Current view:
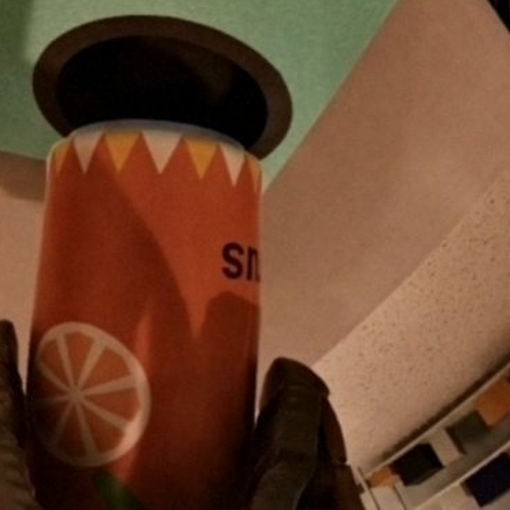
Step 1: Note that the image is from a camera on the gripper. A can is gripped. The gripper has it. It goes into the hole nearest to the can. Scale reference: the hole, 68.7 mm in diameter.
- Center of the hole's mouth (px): (160, 111)
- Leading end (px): (156, 147)
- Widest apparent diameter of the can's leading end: 179 px
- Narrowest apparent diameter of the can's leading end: 54 px
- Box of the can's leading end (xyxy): [67, 116, 245, 171]
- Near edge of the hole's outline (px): (172, 37)
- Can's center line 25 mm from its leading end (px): (150, 226)
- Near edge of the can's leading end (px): (164, 117)
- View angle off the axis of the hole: 54 deg
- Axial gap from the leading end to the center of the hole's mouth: 10.5 mm
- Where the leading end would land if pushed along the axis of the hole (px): (160, 121)
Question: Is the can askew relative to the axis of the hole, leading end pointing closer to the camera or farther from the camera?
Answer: Closer
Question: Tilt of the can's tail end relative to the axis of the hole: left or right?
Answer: Right
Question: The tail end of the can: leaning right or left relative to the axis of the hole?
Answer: Right
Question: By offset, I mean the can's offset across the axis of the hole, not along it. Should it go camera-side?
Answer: Yes.
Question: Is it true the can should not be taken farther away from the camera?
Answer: Yes
